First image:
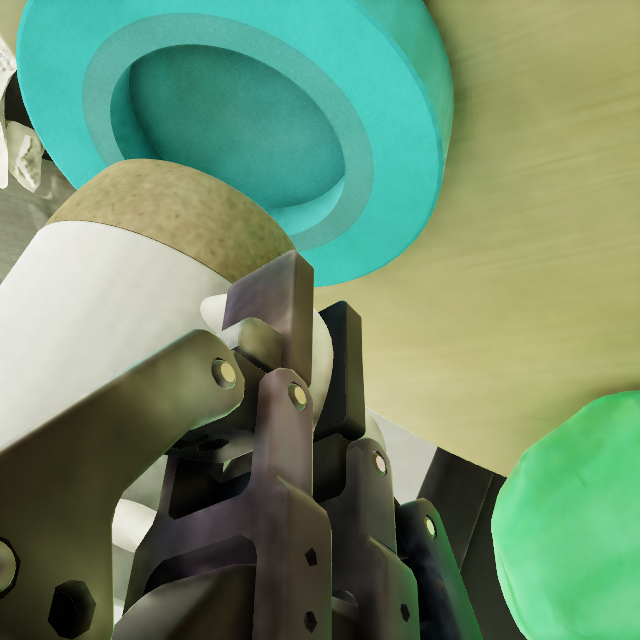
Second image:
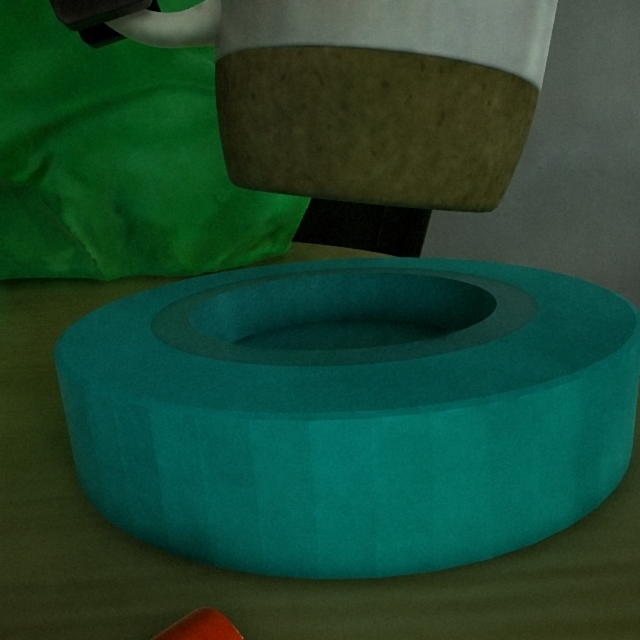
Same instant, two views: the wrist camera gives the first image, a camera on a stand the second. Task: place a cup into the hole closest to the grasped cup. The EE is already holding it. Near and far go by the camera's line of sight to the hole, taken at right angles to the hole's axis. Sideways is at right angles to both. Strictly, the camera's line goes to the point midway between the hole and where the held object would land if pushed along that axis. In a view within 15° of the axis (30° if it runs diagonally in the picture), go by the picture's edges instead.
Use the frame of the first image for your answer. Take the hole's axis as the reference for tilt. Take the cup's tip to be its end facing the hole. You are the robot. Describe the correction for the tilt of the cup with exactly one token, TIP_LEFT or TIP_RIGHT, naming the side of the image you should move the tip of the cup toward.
TIP_LEFT
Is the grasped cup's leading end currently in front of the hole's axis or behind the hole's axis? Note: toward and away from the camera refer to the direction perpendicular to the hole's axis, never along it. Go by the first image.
Behind
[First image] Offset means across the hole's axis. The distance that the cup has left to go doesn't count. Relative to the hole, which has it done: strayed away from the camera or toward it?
away
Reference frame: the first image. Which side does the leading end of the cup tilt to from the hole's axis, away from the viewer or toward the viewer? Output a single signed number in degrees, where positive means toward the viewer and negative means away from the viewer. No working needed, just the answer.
8
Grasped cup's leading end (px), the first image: (202, 235)
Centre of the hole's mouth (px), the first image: (227, 154)
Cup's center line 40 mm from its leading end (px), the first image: (148, 333)
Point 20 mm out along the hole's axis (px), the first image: (208, 195)
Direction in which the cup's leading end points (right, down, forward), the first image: [0.34, -0.83, 0.44]
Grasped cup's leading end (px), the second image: (361, 199)
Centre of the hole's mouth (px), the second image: (340, 301)
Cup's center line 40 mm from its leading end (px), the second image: (378, 48)
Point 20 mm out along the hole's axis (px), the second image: (337, 230)
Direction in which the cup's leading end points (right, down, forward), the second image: [-0.10, 0.97, 0.24]
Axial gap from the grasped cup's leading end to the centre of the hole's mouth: 27 mm
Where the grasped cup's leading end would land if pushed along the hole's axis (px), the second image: (364, 292)
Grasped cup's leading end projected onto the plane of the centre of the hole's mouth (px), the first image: (226, 180)
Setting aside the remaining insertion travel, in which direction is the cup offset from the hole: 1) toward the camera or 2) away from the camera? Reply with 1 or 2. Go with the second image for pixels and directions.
2
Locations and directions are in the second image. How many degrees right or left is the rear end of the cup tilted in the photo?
9° right.
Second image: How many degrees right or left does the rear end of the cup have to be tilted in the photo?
9° left.
